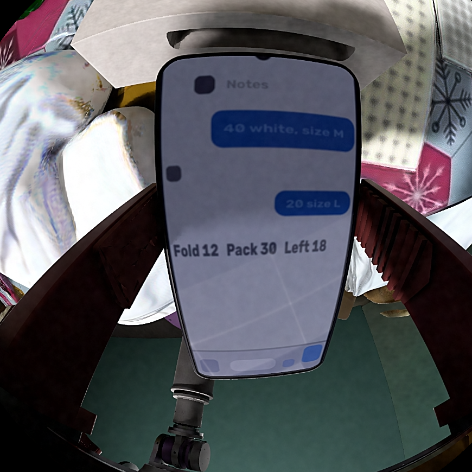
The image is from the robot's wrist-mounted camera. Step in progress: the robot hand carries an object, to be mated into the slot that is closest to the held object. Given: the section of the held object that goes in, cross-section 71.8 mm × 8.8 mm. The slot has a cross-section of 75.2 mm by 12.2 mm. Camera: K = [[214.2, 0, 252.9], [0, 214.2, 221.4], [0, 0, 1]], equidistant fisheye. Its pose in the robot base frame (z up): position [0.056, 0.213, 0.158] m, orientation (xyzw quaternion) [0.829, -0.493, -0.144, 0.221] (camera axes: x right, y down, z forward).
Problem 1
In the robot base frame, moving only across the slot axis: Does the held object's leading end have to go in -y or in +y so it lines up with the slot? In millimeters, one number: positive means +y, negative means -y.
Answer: -1.6

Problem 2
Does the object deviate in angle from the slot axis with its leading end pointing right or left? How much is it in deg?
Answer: 0 deg

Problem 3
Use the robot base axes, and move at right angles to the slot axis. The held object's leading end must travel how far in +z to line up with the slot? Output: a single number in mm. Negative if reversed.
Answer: -4.4

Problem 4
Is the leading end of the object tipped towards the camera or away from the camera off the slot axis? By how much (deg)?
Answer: 11 deg towards

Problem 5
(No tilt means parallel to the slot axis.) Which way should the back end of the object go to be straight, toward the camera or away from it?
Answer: Toward the camera, by 11°.

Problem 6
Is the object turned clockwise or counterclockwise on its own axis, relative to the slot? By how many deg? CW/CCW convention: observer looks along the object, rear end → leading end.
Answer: 0 deg

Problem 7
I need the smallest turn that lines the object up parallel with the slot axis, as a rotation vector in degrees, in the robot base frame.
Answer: [-5, 10, 0]

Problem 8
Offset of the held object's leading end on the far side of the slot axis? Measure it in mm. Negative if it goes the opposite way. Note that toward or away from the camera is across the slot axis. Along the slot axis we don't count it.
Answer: -4.9

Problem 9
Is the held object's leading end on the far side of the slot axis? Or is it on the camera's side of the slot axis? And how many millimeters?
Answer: 4.9 mm to the camera's side

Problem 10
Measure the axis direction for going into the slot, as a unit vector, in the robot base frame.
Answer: [0.80, 0.43, -0.43]
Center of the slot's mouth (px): (263, 39)
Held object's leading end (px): (262, 55)
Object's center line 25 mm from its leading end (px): (262, 120)
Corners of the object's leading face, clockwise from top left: (169, 54), (349, 63), (340, 70), (175, 63)
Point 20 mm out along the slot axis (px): (264, 77)
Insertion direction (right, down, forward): [0.01, -1.00, -0.09]
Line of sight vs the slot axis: 46 deg
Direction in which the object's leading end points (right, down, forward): [0.00, -0.96, -0.28]
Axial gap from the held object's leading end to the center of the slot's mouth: 13.2 mm
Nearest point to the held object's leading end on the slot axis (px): (264, 63)
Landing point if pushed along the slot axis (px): (262, 31)
